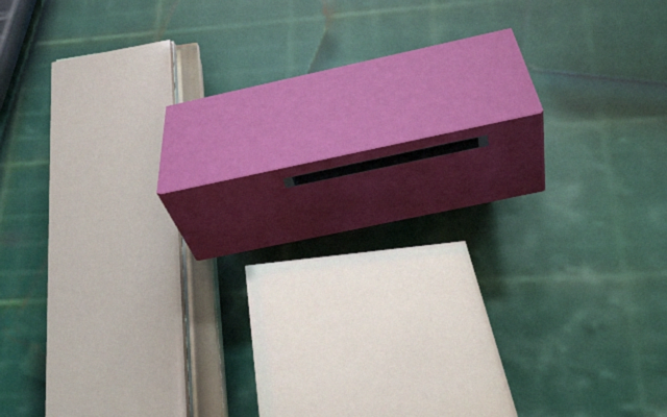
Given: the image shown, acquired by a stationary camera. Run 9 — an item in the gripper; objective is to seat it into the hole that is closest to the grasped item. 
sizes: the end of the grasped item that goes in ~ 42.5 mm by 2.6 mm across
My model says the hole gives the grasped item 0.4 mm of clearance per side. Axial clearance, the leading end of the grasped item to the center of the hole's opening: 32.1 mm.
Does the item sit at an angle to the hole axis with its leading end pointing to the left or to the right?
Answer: Left
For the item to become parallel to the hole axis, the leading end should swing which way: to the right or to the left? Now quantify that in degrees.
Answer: 4 deg right
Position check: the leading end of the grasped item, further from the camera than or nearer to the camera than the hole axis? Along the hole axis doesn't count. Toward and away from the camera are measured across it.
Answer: Nearer
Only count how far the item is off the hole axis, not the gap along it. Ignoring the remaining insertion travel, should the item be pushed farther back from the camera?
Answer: Yes.
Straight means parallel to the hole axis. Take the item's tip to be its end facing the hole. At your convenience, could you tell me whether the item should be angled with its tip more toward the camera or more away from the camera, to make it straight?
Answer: Away
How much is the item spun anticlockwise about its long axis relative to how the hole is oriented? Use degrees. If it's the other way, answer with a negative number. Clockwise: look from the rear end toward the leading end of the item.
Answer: -11
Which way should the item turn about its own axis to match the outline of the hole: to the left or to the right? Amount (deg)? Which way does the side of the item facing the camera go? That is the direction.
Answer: 11 deg left
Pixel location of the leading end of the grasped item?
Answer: (355, 254)
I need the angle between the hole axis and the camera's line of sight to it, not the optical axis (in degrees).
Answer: 45
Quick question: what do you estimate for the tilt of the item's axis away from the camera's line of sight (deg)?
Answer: 55
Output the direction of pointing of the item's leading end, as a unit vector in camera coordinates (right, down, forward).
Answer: [-0.14, -0.77, 0.62]
